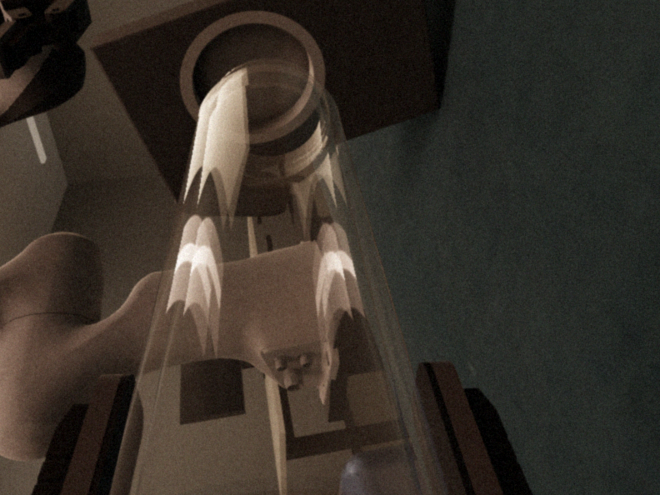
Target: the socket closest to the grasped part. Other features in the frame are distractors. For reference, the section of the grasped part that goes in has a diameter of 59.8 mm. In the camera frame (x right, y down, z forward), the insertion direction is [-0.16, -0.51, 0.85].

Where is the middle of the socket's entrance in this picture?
(254, 82)
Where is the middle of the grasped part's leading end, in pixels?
(268, 111)
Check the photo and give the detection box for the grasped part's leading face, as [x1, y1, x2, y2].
[210, 57, 325, 159]
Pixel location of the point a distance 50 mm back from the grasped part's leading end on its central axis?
(269, 167)
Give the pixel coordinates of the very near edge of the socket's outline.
(238, 25)
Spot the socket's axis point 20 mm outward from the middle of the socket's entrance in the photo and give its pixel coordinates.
(258, 100)
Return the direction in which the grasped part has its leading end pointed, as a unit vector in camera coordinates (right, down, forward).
[-0.04, -0.49, 0.87]
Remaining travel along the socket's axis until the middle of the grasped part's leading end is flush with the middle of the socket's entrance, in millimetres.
5 mm
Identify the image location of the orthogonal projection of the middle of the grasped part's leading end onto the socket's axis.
(255, 86)
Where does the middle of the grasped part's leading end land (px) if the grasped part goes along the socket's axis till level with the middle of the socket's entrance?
(267, 106)
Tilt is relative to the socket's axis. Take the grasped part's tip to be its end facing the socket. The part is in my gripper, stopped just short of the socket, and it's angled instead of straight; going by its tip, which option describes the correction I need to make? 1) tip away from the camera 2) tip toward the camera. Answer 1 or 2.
2
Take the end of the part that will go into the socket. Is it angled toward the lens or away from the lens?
Away from the lens
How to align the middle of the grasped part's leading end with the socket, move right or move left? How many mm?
Left, 3 mm
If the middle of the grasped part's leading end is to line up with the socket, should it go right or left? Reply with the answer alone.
Left
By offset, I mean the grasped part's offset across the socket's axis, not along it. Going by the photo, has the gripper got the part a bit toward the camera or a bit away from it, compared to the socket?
A bit away from the camera, 15 mm.
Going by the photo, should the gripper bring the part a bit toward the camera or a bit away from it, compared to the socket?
A bit toward the camera, 15 mm.
